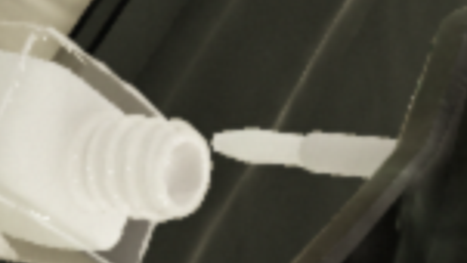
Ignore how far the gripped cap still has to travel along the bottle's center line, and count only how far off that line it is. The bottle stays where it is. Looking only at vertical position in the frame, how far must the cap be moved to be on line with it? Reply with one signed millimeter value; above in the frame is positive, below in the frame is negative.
-3.9 mm
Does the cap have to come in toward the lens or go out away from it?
out
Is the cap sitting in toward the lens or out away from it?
in
